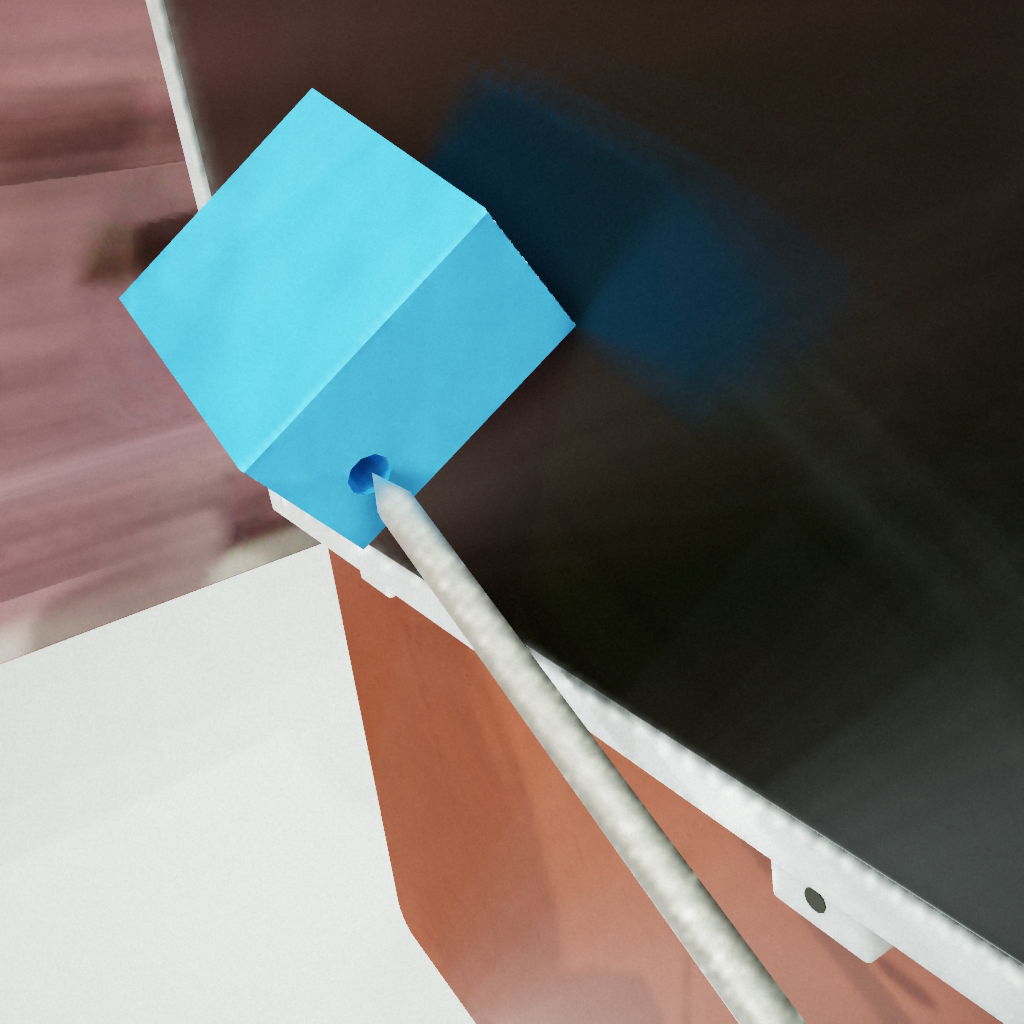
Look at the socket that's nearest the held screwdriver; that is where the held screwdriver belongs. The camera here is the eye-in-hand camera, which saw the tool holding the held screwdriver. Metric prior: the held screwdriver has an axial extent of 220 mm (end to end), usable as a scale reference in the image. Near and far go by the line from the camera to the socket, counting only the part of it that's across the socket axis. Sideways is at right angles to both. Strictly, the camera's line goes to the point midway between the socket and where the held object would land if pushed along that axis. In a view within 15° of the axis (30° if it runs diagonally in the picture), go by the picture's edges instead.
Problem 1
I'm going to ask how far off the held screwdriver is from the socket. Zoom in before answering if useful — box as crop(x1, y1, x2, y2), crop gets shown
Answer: crop(280, 390, 510, 620)
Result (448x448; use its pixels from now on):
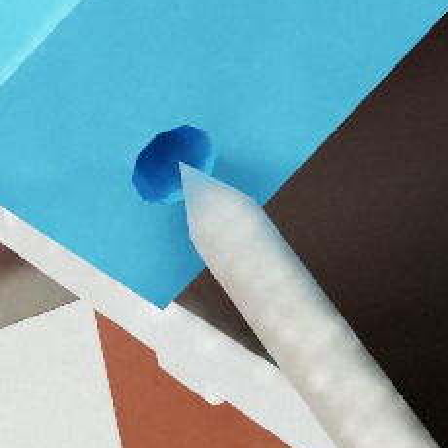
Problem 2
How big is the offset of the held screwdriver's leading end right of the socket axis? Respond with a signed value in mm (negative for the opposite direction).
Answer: 0.4
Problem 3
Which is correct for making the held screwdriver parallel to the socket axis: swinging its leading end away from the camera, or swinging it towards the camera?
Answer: away
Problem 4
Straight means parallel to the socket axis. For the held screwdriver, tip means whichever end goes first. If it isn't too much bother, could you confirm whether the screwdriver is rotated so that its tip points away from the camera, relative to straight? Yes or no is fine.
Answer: No
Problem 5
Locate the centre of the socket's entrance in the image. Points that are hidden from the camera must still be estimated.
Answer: (175, 165)
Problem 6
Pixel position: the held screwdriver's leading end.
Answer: (178, 160)
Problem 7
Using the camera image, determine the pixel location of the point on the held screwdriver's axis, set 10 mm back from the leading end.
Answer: (257, 269)
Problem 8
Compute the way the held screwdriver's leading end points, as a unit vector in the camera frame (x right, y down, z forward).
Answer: [-0.54, -0.67, 0.50]
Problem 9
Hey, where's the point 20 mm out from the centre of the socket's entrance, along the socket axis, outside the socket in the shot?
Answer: (336, 354)
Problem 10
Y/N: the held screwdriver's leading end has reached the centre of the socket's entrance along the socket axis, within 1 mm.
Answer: yes
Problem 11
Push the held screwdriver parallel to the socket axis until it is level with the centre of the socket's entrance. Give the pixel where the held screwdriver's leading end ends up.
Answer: (178, 160)
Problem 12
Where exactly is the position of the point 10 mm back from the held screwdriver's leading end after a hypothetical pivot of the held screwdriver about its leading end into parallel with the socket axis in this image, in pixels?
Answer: (255, 250)
